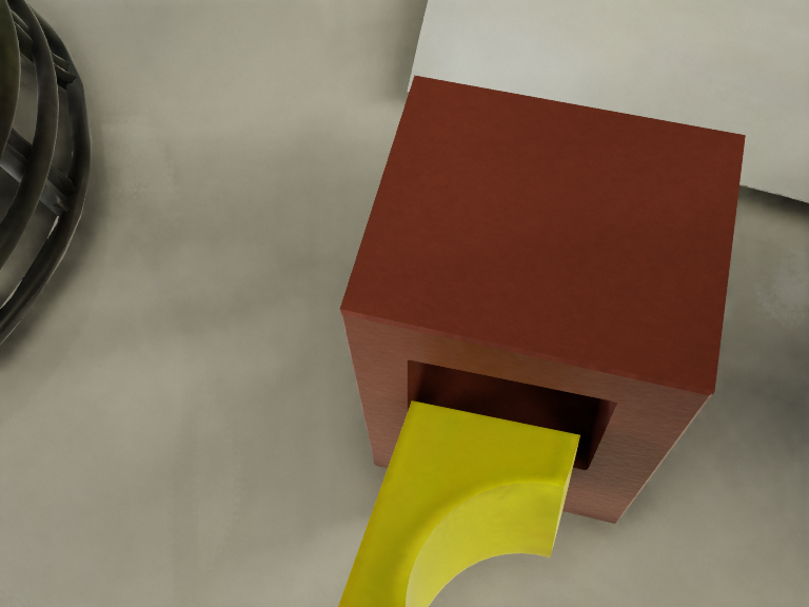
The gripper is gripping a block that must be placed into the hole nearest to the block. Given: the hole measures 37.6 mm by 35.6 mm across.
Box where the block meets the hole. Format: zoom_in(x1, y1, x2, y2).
zoom_in(280, 177, 710, 607)
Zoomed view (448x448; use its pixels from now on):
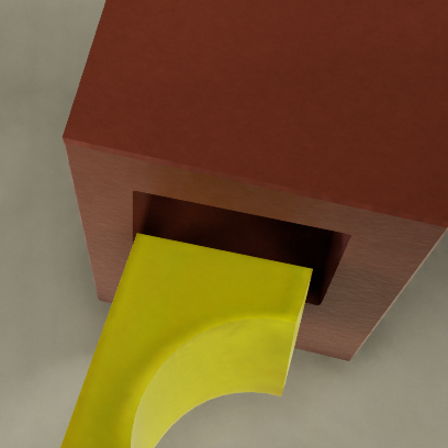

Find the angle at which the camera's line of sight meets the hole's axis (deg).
70

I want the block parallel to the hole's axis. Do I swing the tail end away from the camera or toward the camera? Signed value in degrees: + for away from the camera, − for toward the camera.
9

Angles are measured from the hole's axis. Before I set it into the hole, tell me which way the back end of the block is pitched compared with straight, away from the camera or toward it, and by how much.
Toward the camera by 9°

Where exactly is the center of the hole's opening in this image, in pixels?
[231, 250]

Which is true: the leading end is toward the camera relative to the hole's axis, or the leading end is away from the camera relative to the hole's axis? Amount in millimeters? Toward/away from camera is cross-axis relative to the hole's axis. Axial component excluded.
9.8 mm away

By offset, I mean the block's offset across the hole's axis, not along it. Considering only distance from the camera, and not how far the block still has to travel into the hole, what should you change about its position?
Move it closer to the camera

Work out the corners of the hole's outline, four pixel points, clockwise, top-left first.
[126, 184], [355, 236], [319, 306], [133, 262]

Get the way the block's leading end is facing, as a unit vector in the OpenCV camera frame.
[0.30, -0.78, 0.55]

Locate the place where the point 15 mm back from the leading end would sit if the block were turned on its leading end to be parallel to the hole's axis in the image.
[200, 370]

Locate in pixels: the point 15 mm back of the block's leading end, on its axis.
[196, 364]

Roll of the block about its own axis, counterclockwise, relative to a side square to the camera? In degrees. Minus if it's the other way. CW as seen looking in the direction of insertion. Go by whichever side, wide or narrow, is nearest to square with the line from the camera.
4

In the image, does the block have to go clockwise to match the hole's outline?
Yes.

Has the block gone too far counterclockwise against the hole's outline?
Yes

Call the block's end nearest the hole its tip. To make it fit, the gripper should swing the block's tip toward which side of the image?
Left

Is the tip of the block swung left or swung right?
It's swung right.

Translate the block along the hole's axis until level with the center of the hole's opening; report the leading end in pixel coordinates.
[223, 267]

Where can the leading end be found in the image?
[218, 287]

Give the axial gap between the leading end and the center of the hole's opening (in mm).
3.9
